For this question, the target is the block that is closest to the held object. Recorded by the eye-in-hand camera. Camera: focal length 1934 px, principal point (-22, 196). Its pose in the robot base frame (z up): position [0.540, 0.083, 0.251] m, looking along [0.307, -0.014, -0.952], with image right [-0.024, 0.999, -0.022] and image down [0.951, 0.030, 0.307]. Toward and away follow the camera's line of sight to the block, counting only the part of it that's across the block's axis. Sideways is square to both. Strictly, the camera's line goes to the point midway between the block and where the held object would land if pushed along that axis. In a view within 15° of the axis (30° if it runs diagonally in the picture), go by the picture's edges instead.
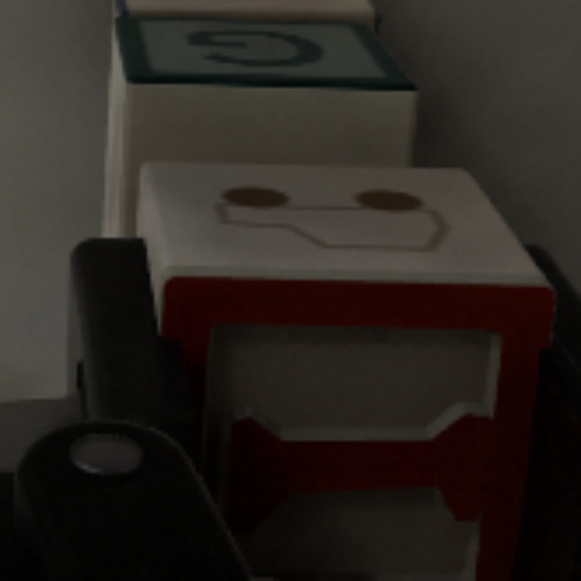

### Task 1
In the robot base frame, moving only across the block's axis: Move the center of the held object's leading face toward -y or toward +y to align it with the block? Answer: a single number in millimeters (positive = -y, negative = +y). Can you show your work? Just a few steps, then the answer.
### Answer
Move to the right ≈ 0.4 mm, along [-0.39, 0.92, 0.00]
Move further from the camera ≈ -1.7 mm, along [0.92, 0.39, 0.00]
y: 0.4 × 0.92 + -1.7 × 0.39 = -0.3 mm
=> +0.3
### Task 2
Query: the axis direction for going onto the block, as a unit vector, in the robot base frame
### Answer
[0.00, 0.00, -1.00]
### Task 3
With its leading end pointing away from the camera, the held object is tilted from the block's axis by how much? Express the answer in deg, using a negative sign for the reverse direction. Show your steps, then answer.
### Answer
Leading end at (293, 315)
20 mm back along its center line: (325, 406)
If it were straight, that would be at (324, 403)
The difference has a component of 2.4 px further from the camera
At about 11.0 px/mm, that's 2.4 / 11.0 = 0.2 mm
Its back end leans asin(0.2 / 20) = 1° that way, so its leading end points nearer to the camera
=> -1
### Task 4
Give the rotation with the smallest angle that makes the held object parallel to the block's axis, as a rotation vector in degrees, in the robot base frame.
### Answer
[0, -1, 0]
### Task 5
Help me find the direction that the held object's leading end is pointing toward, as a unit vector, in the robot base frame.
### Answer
[-0.01, 0.00, -1.00]
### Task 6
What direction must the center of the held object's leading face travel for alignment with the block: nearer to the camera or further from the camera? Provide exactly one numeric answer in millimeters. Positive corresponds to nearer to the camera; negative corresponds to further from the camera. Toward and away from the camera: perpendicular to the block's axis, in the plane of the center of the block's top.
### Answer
+1.7
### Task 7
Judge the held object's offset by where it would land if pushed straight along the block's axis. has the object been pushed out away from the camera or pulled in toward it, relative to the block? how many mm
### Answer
pushed out away from the camera, 1.7 mm
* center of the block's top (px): (263, 222)
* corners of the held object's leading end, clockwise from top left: (139, 158), (470, 166), (438, 465), (124, 457)
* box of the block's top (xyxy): [110, 76, 423, 361]
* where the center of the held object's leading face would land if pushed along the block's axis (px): (264, 238)
